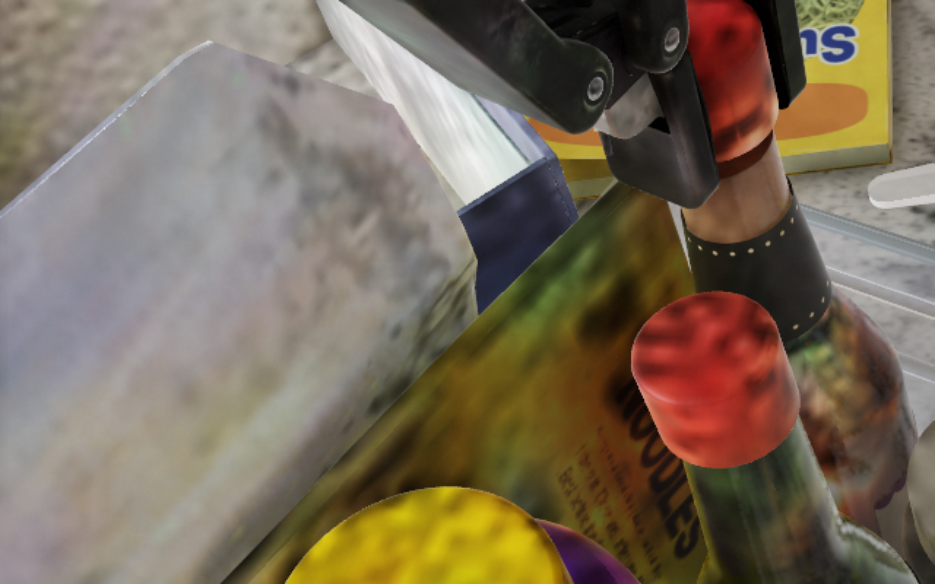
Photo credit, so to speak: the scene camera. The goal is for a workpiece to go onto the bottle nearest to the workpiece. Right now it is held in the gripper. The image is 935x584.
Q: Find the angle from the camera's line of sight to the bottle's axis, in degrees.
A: 48
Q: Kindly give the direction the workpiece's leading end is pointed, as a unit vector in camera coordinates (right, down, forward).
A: [0.25, 0.64, 0.73]
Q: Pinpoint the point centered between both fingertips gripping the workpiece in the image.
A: (713, 135)
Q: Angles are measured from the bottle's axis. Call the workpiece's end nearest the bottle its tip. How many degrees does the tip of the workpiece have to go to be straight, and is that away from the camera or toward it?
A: 2°, toward the camera
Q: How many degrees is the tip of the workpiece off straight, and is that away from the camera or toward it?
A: 2°, away from the camera
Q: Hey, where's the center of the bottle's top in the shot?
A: (717, 140)
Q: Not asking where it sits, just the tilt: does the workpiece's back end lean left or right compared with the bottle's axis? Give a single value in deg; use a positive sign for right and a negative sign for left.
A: 3
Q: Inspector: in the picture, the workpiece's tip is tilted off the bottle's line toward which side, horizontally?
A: Left
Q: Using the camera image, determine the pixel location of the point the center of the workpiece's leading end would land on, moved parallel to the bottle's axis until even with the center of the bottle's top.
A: (717, 139)
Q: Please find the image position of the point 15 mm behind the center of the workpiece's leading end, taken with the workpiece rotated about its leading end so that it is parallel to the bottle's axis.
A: (692, 56)
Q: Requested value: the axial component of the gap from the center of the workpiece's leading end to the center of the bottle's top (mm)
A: 6.4
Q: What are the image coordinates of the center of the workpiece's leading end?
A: (710, 115)
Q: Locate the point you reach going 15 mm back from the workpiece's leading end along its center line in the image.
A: (697, 57)
